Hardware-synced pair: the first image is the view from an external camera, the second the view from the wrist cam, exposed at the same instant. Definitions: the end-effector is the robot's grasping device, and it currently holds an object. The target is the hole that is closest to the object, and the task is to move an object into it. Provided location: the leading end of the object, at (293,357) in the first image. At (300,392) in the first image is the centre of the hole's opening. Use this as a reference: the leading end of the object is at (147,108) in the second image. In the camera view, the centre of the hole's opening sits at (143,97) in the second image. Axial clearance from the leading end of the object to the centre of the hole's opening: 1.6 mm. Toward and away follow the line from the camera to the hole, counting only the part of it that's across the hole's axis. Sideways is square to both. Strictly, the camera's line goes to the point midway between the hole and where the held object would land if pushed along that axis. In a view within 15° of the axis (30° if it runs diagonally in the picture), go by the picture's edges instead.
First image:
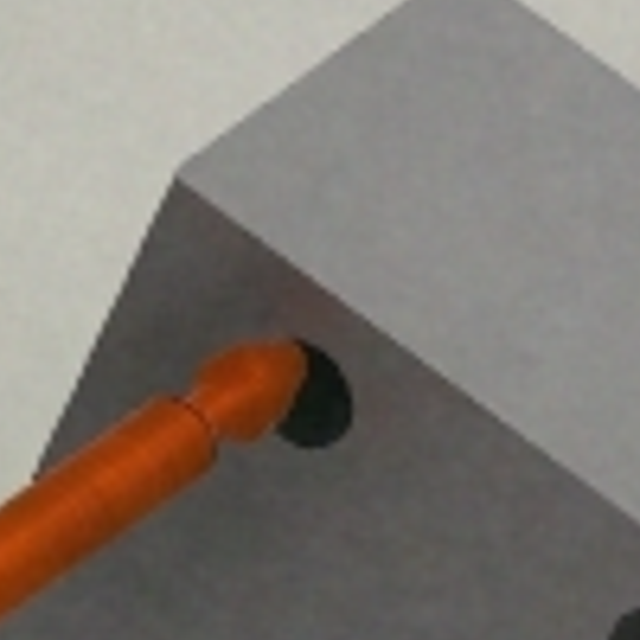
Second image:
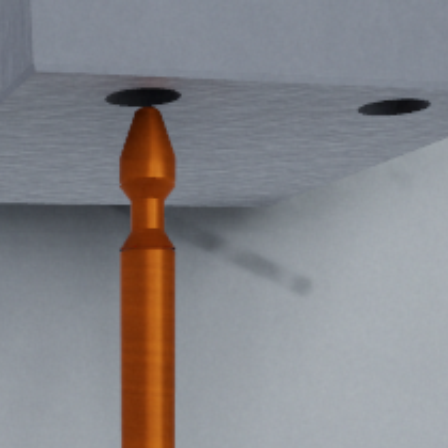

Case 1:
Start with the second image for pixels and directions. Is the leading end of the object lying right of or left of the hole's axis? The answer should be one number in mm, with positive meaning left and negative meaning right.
-0.4
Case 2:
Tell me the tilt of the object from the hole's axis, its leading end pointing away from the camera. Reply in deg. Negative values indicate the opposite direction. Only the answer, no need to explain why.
1
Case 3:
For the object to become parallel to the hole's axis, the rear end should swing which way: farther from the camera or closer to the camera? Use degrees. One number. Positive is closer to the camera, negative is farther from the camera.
-1
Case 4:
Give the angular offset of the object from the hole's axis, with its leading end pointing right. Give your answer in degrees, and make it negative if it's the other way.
2
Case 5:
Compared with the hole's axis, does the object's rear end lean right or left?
Left
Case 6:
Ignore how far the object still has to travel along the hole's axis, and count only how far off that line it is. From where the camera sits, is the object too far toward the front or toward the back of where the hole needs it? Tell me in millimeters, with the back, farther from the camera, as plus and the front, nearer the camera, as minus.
-3.1 mm
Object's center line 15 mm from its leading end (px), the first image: (141,463)
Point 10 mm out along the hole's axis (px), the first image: (204,468)
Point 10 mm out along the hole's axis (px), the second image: (146,218)
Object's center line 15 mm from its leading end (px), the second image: (147,291)
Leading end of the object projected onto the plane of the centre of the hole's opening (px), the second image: (147,88)
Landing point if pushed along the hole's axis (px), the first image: (308,345)
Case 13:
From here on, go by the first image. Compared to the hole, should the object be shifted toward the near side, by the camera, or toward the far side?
Toward the far side, 2.6 mm.
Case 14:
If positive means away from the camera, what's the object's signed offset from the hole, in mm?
-2.6 mm
